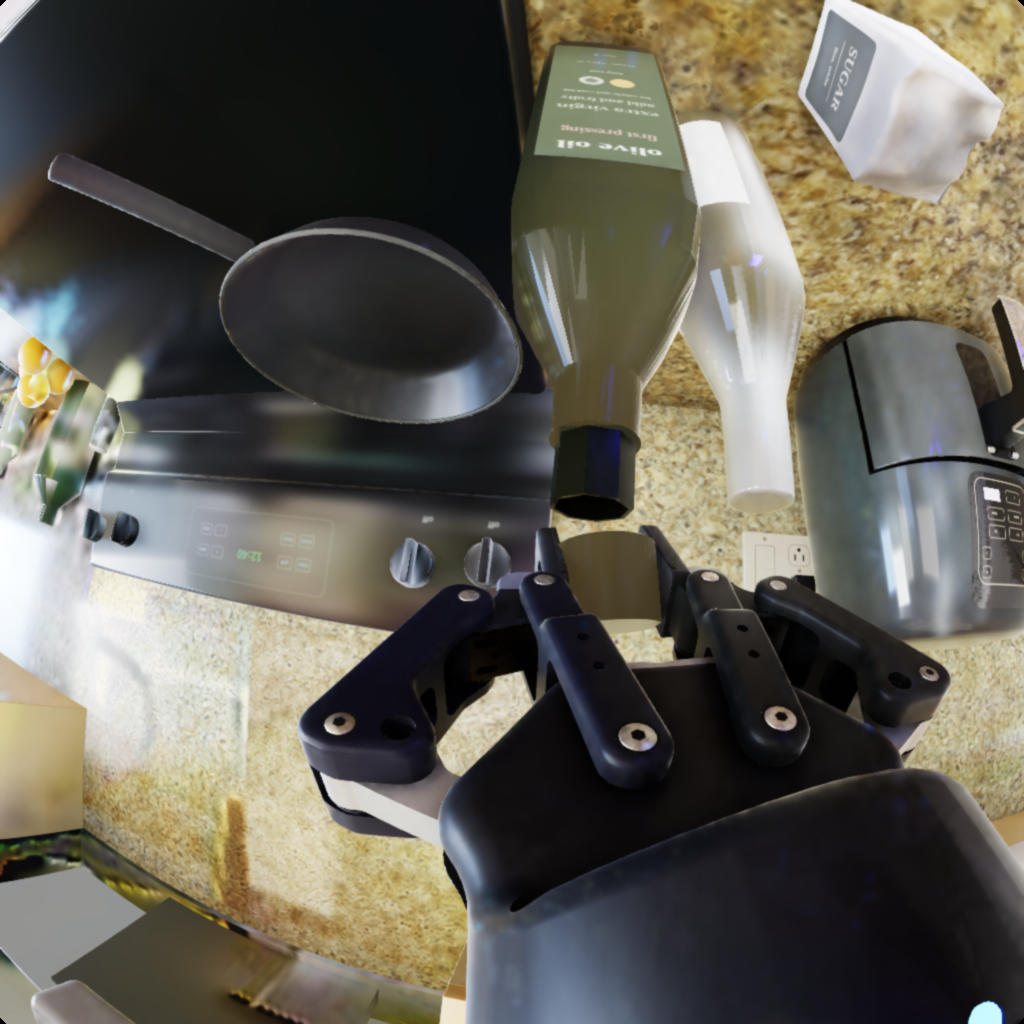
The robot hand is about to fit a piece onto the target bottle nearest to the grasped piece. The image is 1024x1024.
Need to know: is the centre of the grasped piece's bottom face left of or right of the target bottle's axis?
Right
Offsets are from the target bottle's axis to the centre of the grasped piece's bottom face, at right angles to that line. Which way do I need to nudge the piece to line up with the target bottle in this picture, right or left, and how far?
Left, 5.1 mm
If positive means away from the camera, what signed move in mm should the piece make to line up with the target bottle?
-4.8 mm
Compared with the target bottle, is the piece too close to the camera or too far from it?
Too far
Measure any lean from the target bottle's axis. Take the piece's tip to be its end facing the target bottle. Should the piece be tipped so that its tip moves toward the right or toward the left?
Its tip should move toward the right.
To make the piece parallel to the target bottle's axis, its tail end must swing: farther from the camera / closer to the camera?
Farther
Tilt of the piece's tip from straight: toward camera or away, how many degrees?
Away, 2.5°
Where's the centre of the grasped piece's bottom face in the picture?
[604, 547]
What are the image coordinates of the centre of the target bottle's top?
[590, 508]
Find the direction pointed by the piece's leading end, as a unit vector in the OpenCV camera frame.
[-0.01, -0.93, 0.37]
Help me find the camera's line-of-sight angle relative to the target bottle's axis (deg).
70.7°
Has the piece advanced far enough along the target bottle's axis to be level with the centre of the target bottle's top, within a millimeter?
No
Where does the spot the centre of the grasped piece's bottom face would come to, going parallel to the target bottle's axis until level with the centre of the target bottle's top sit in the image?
[606, 514]
